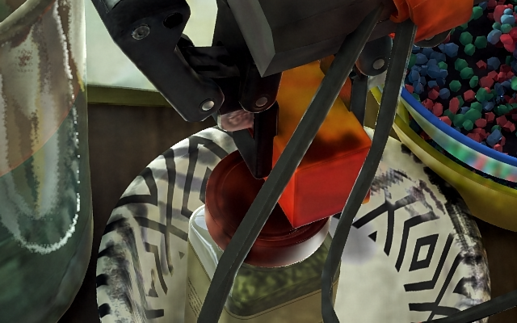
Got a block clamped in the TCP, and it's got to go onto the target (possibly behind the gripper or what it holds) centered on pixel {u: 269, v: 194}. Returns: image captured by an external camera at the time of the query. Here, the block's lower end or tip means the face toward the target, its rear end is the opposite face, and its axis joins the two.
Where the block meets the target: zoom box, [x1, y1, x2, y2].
[170, 13, 480, 323]
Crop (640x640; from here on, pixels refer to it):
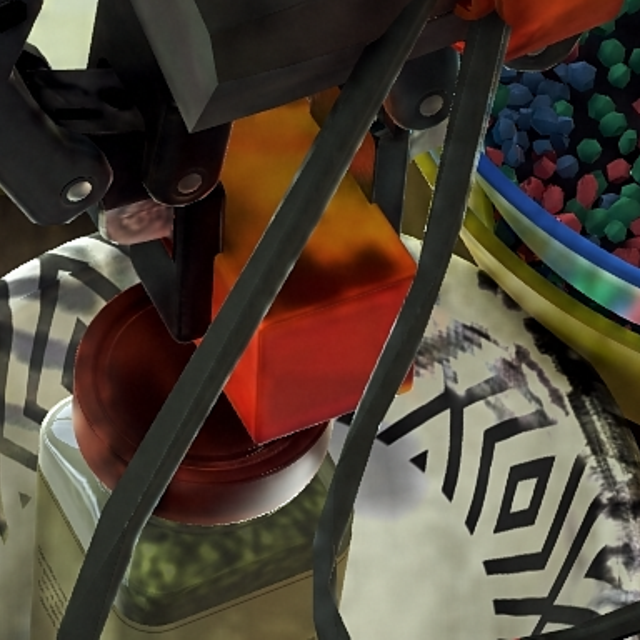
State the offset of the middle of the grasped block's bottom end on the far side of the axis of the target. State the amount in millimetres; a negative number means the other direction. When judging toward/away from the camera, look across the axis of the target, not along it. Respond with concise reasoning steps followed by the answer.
Lower end at [256, 292], target at [206, 373]
Gap along the axis ≈ 8.2 mm
Pushed straight on, it lands at [252, 321]
Its miss has a component of 57.8 px away from the camera
Scale that way ≈ 4.92 px/mm
Offset = 57.8 / 4.92 = 11.7 mm
Answer: +11.7
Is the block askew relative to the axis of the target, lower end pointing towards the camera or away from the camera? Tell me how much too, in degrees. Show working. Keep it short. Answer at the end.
If it were straight, the block would be seen about 36° from end-on
It's seen about 41° from end-on
Its rear end leans 41 - 36 = 5° away from the camera, so its lower end points towards the camera
Answer: Towards, 5°
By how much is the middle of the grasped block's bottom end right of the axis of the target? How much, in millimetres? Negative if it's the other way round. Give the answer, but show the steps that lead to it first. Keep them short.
Lower end at [256, 292], target at [206, 373]
Gap along the axis ≈ 8.2 mm
Pushed straight on, it lands at [252, 321]
Its miss has a component of 39.5 px right
Scale that way ≈ 6.04 px/mm
Offset = 39.5 / 6.04 = 6.5 mm
Answer: +6.5
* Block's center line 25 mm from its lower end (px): [261, 190]
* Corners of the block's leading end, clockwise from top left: [104, 196], [257, 146], [414, 392], [256, 449]
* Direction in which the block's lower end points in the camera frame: [-0.01, 0.65, 0.76]
